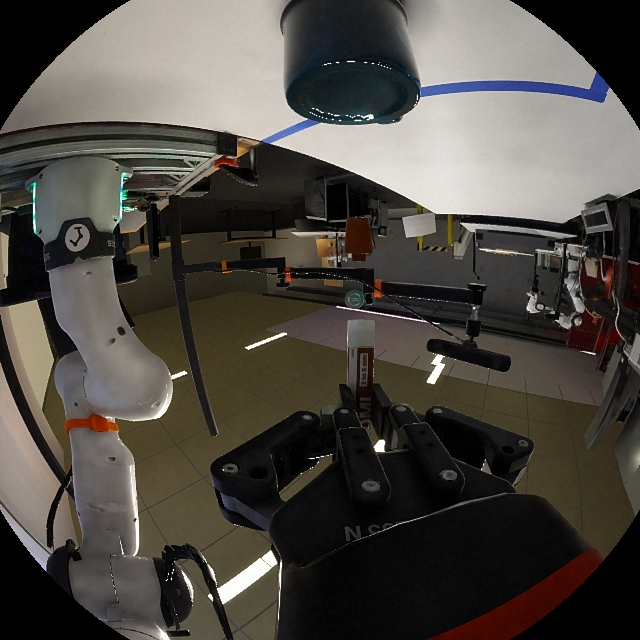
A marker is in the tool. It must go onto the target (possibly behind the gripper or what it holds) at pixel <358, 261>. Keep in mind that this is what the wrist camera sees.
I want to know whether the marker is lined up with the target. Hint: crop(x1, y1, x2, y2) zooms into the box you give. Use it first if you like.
crop(270, 240, 420, 390)
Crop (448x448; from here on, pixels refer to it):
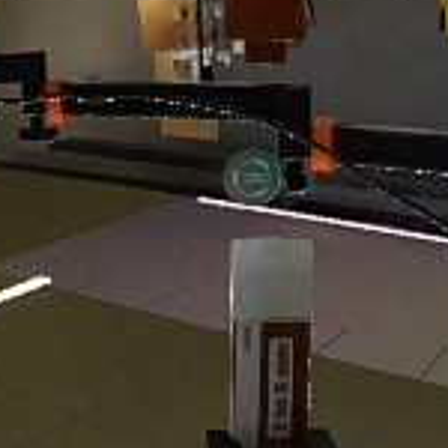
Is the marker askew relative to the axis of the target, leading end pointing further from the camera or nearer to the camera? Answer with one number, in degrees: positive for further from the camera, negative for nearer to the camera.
+21
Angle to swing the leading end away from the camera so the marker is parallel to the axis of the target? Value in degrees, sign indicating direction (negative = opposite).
-21
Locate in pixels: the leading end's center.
[272, 240]
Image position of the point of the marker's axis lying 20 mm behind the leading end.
[271, 333]
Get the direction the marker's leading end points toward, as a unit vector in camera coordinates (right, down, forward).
[0.02, -1.00, 0.07]
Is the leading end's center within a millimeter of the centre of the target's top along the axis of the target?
no
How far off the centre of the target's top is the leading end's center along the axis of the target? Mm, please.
37.6 mm
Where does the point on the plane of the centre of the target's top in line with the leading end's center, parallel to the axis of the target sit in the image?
[272, 65]
